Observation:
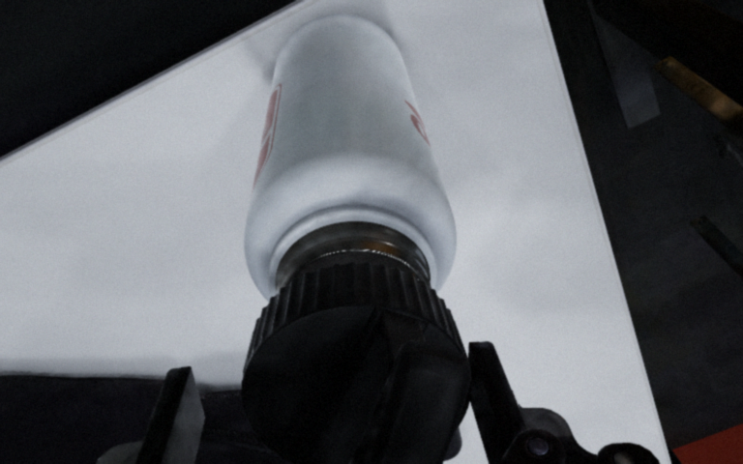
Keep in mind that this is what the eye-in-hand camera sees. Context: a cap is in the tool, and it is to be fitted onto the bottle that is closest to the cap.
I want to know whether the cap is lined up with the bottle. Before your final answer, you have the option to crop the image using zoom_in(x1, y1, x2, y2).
zoom_in(180, 94, 550, 464)
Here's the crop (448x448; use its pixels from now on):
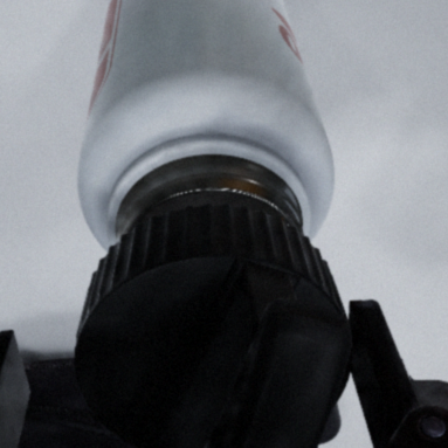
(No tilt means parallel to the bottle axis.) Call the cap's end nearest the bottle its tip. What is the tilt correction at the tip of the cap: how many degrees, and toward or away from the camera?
8° toward the camera
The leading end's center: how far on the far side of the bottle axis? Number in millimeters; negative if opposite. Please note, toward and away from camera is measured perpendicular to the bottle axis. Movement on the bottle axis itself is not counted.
-6
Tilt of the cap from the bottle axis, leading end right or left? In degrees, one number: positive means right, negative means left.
0
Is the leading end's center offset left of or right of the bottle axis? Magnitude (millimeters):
left, 1 mm
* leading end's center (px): (212, 308)
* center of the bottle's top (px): (211, 260)
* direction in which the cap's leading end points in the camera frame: [-0.06, -0.48, 0.88]
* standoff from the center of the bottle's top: 25 mm
